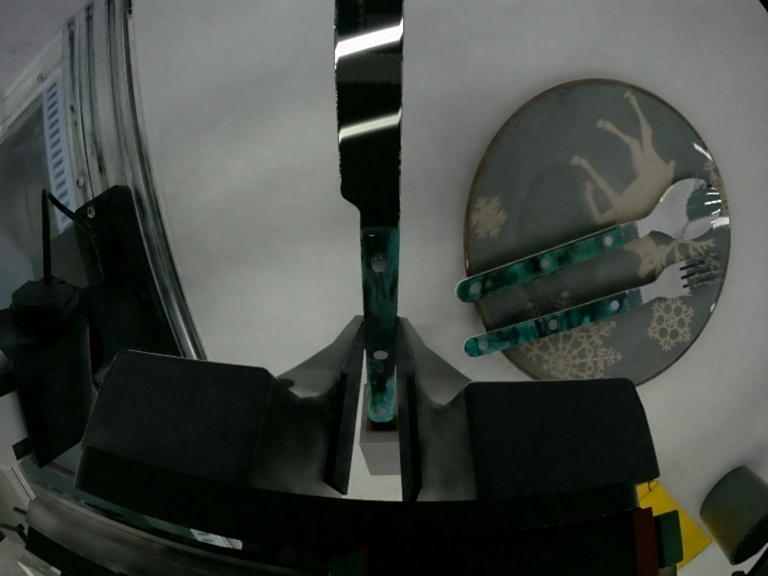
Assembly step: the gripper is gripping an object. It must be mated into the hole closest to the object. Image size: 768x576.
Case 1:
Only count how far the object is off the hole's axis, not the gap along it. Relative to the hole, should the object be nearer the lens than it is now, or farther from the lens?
Nearer
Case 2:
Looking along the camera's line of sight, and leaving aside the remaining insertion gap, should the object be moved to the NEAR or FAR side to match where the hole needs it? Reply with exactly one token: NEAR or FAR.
NEAR
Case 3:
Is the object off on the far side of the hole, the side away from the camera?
Yes
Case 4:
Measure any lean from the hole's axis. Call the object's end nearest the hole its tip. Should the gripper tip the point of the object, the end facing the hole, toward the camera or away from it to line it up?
Toward the camera
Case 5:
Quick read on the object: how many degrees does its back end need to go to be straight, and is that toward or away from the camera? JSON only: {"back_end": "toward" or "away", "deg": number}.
{"back_end": "away", "deg": 5}
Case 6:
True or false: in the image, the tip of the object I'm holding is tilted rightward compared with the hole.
False
